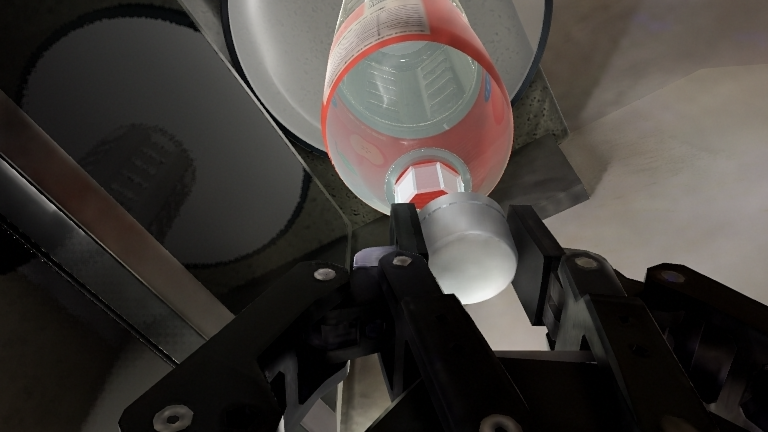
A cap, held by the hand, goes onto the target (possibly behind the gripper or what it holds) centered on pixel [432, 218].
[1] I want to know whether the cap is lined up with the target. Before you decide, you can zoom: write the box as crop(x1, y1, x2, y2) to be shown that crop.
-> crop(360, 140, 590, 370)
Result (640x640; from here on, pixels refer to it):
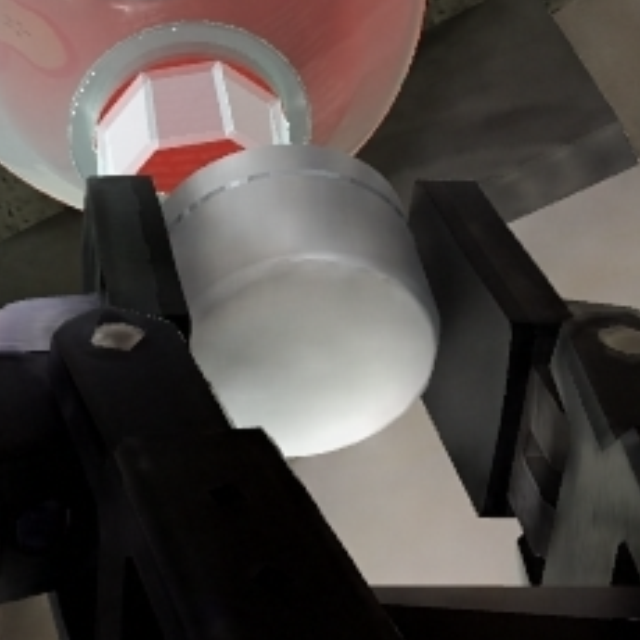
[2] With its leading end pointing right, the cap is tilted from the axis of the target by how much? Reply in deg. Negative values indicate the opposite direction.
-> -1
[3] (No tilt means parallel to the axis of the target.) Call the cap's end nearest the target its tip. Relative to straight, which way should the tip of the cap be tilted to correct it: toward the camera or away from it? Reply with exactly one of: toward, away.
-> away
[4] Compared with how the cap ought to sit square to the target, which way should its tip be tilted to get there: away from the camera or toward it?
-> Away from the camera
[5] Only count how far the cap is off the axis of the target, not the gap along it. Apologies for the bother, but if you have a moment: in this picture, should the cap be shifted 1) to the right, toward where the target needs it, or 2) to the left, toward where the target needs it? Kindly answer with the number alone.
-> 2
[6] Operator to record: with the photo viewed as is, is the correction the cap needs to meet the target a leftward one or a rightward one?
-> Leftward
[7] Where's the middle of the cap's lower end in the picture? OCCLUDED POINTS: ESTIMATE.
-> [274, 248]
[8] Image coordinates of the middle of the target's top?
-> [202, 218]
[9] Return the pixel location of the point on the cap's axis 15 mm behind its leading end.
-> [295, 335]
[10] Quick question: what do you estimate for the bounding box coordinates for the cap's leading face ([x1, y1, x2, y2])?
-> [143, 142, 406, 344]
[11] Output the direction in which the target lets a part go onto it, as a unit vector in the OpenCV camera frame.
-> [-0.01, -0.55, 0.83]
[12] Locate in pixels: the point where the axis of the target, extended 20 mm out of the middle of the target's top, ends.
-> [218, 319]
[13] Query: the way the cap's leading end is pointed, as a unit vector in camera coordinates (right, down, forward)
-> [-0.04, -0.62, 0.78]
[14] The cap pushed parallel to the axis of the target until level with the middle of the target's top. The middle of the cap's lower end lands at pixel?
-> [267, 215]
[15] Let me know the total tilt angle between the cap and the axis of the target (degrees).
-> 5
